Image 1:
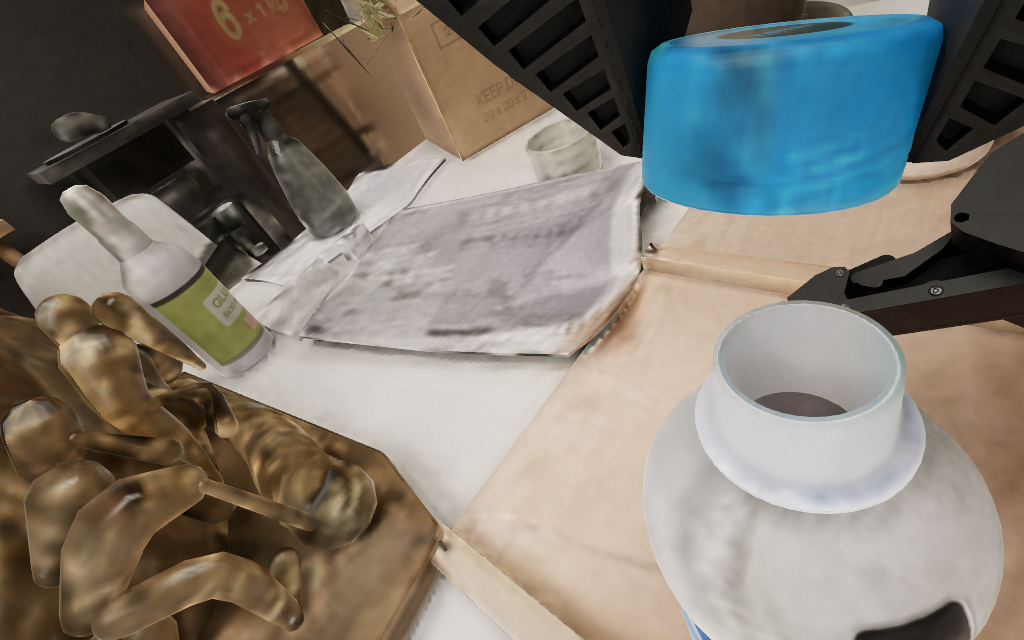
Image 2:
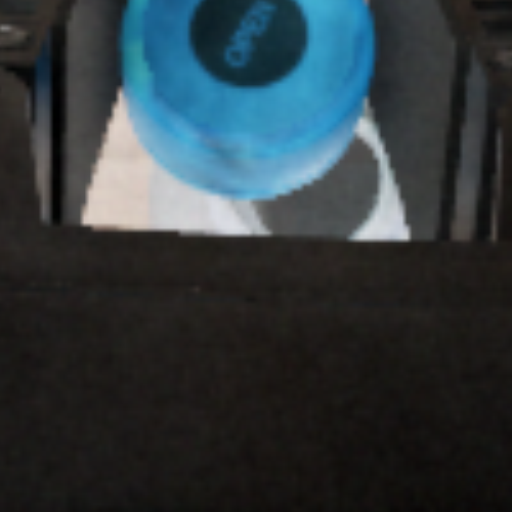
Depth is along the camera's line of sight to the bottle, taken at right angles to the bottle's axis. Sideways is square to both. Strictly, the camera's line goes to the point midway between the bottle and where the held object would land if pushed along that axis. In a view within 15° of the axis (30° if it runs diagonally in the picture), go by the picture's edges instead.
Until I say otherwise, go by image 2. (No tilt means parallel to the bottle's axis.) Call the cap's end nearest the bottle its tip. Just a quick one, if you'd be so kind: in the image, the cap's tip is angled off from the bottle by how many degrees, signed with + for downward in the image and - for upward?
+14°
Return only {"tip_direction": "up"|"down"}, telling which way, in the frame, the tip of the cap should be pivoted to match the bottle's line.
{"tip_direction": "up"}
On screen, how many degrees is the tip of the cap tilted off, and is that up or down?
14°, down
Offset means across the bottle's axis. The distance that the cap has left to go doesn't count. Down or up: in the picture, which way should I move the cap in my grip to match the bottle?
down
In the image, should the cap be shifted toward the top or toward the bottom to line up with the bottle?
Toward the bottom
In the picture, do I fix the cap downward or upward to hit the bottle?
Fix it downward in the picture.
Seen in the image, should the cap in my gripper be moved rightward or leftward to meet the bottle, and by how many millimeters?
Rightward, 6.4 mm
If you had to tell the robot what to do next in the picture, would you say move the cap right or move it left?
I'd say move it right.
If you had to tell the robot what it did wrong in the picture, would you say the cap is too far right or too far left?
I'd say it's too far left.
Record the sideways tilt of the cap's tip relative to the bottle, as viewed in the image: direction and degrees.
Left, 8°
